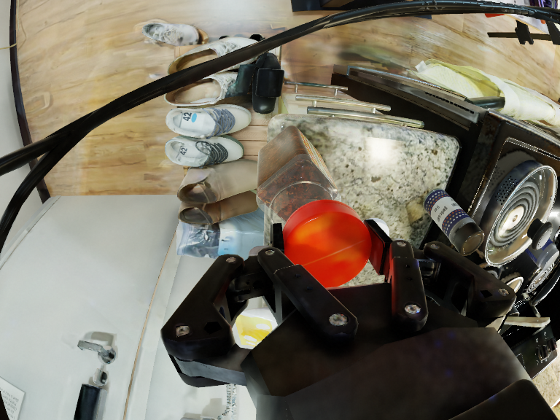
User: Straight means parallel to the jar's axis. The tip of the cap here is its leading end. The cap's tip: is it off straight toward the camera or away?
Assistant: Away, by 14°.
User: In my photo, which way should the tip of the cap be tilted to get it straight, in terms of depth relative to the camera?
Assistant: Toward the camera
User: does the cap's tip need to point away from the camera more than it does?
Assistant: no
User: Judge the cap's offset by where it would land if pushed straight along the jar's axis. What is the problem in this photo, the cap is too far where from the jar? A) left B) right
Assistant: B
